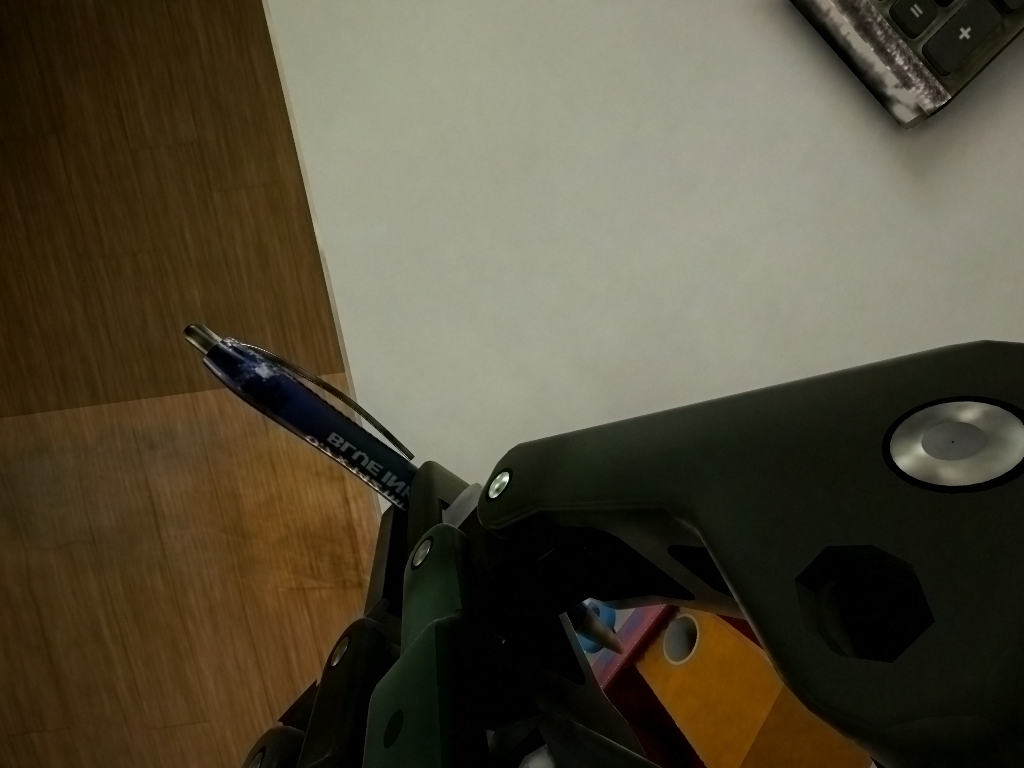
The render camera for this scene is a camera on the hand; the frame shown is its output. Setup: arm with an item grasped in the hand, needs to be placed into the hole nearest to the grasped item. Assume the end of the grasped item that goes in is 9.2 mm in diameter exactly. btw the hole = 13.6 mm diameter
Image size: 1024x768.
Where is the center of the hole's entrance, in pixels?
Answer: [680, 638]

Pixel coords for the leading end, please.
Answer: [623, 650]

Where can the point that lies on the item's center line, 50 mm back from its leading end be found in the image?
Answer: [494, 553]

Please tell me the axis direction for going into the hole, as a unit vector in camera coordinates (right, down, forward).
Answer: [0.81, 0.58, 0.06]

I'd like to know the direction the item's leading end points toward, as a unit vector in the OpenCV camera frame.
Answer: [0.75, 0.64, 0.18]

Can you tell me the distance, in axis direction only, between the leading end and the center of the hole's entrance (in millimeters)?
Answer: 17.1 mm

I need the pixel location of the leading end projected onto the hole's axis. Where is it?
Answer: [636, 608]

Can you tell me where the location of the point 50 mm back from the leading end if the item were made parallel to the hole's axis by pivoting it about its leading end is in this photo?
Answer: [483, 556]

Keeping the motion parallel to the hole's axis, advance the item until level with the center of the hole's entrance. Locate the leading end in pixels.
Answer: [669, 681]

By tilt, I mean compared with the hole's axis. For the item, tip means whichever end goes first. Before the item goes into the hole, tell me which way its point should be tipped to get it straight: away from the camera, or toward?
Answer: Toward

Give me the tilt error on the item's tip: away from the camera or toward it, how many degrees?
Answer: Away from the camera, 8°

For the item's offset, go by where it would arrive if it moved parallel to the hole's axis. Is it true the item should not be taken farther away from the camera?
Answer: No

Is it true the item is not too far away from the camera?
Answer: Yes

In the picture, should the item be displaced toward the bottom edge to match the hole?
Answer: No

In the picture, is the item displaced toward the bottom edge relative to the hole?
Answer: Yes

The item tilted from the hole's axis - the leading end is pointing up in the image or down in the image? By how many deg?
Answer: Down, 3 degrees

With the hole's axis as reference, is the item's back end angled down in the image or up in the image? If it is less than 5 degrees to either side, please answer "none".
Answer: none

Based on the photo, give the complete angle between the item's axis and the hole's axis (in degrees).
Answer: 8 degrees
